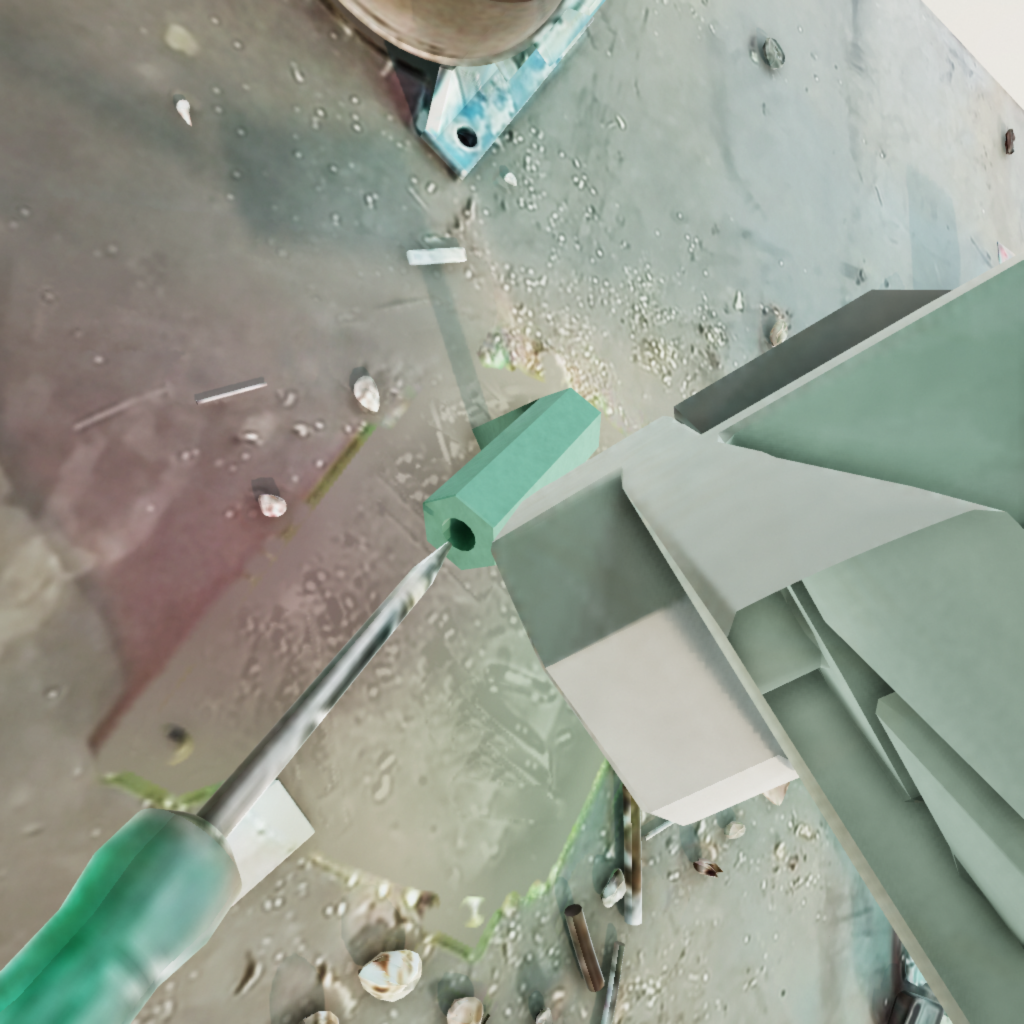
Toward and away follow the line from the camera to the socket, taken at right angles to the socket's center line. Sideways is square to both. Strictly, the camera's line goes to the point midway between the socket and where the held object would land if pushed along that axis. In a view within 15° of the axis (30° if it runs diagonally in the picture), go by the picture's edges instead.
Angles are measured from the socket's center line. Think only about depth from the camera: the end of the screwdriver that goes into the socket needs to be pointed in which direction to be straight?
Toward the camera

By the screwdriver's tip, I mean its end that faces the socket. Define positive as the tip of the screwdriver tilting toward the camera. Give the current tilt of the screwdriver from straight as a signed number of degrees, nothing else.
-13

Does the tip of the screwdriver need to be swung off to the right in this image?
Yes.

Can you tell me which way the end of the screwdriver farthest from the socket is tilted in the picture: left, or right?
Right

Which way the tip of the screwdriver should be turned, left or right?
It should be turned to the right.
